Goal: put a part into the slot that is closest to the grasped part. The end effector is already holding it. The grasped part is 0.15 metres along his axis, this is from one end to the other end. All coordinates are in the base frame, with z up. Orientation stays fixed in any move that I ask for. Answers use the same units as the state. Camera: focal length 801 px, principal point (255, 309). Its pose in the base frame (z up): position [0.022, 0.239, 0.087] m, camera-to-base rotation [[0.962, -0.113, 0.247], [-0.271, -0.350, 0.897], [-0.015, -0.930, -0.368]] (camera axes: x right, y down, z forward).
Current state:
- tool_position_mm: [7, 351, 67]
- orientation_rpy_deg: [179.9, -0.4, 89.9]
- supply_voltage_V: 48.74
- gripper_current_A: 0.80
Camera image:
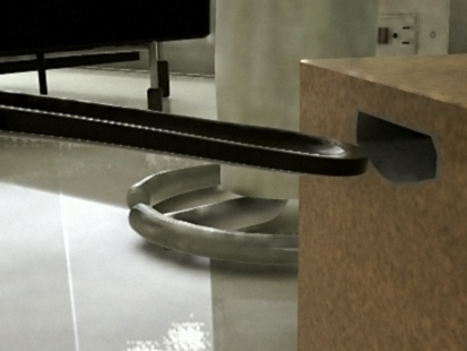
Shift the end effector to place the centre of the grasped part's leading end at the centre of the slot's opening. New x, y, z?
[12, 352, 67]
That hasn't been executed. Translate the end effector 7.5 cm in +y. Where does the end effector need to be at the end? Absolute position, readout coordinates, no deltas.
[7, 426, 67]
